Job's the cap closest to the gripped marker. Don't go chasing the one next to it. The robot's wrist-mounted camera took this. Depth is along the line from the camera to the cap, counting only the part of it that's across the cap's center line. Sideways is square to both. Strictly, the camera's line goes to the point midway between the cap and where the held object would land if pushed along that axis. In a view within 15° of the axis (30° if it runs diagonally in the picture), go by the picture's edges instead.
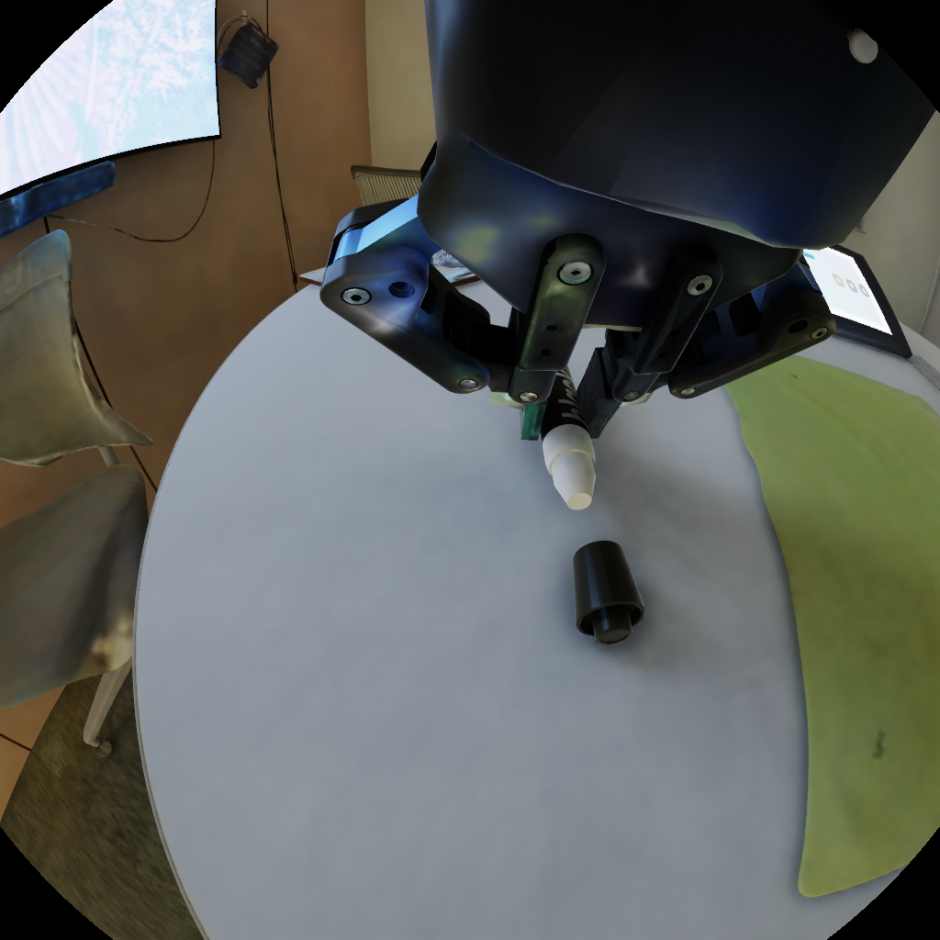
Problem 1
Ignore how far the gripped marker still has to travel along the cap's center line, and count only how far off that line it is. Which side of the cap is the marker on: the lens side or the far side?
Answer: the lens side

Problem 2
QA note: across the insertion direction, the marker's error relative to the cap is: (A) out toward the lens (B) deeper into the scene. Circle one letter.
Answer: A

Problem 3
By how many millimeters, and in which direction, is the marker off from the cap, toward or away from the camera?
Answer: 9.2 mm toward the camera

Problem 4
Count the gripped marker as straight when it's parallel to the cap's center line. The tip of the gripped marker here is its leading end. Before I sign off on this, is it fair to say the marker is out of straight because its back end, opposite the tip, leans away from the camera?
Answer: No

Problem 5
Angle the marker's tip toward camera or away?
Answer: toward

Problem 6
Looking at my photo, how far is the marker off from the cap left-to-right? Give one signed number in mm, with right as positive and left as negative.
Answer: -1.7 mm
